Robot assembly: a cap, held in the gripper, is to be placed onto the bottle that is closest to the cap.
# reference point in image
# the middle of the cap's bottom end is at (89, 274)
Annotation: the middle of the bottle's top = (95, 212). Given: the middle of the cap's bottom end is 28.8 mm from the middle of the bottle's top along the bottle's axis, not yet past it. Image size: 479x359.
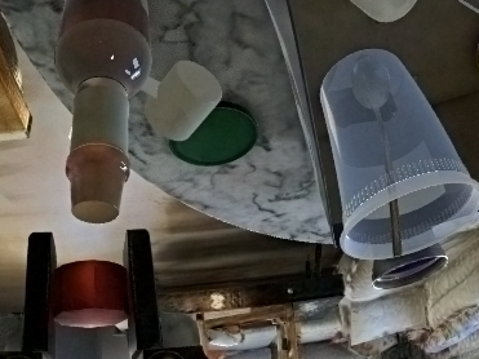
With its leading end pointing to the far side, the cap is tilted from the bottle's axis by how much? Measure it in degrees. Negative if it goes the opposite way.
1
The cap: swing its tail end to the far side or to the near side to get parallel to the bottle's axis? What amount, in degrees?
Far side, 1°
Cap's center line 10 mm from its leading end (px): (90, 304)
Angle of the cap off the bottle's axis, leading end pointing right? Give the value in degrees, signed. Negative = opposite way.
-5
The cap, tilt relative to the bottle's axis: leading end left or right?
Left
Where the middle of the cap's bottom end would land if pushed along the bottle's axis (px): (95, 198)
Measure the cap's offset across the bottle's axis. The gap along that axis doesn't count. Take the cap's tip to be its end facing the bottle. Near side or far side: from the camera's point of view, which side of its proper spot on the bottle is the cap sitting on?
Near side
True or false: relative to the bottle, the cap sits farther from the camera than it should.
False
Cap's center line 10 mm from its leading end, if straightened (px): (87, 304)
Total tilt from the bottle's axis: 5°
